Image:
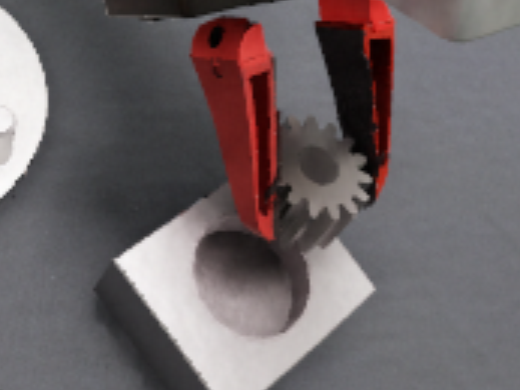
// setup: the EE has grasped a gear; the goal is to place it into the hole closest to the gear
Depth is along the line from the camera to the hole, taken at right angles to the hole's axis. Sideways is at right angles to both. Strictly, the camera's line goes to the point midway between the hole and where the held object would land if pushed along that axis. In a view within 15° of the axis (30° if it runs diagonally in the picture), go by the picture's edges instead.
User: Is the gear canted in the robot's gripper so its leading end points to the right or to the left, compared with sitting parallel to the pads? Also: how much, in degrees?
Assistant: 0°
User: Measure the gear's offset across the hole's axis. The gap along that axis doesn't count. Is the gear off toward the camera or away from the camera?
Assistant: away from the camera
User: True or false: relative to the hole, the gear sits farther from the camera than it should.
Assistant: True
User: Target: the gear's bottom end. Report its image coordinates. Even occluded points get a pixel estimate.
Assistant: (291, 202)
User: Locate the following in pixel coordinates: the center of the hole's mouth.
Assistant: (253, 274)
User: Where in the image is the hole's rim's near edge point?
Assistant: (210, 313)
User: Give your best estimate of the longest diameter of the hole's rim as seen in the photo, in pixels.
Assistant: 130
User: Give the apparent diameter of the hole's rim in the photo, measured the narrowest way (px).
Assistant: 110
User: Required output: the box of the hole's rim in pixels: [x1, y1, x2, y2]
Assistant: [193, 214, 310, 338]
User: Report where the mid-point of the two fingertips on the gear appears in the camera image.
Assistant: (312, 212)
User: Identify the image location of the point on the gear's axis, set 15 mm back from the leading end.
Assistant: (306, 180)
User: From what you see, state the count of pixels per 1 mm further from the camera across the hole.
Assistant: 2.4
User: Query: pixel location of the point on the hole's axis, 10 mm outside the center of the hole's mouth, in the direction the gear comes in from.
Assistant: (264, 265)
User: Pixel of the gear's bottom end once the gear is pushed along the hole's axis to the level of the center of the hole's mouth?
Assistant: (279, 213)
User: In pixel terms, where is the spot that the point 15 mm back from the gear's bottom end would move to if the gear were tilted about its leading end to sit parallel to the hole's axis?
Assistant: (309, 184)
